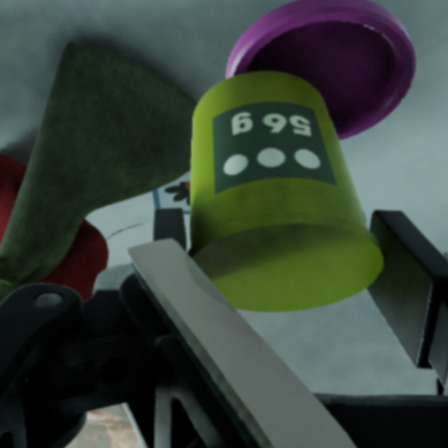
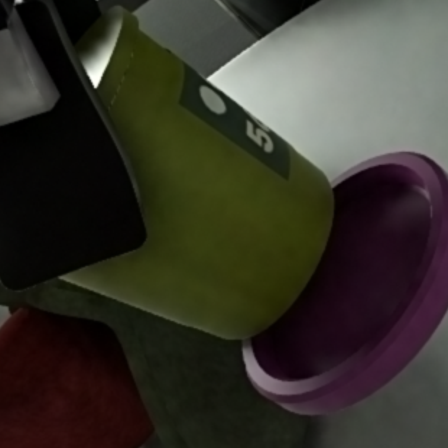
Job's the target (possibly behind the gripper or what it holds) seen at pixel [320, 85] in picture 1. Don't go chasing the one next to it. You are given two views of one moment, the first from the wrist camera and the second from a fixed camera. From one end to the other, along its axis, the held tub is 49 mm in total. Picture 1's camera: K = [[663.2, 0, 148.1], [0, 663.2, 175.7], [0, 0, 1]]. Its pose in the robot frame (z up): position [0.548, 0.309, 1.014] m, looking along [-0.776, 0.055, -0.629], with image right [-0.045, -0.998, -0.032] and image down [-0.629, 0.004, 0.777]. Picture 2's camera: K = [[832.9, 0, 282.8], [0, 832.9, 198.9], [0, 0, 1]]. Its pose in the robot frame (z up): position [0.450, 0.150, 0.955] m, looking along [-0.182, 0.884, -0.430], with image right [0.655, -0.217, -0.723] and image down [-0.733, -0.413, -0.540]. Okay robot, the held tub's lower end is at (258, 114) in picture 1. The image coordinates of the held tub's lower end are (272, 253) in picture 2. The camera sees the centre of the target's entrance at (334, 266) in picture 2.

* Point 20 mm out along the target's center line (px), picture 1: (330, 139)
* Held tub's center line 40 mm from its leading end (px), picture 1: (271, 239)
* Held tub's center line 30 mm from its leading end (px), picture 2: (141, 177)
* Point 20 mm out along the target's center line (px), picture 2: (249, 205)
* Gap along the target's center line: 0.0024 m
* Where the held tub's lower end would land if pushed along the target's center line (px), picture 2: (281, 259)
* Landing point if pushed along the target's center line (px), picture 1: (257, 108)
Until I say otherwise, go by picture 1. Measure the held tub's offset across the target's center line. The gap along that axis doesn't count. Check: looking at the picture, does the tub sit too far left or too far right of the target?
Too far left
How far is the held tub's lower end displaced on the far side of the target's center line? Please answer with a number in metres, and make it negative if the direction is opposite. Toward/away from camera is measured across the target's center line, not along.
+0.0053
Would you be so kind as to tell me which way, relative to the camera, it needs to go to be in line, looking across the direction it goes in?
Toward the camera
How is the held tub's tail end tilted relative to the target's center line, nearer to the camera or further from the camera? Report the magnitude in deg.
Further, 4 degrees
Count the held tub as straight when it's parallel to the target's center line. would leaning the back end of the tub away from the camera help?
no
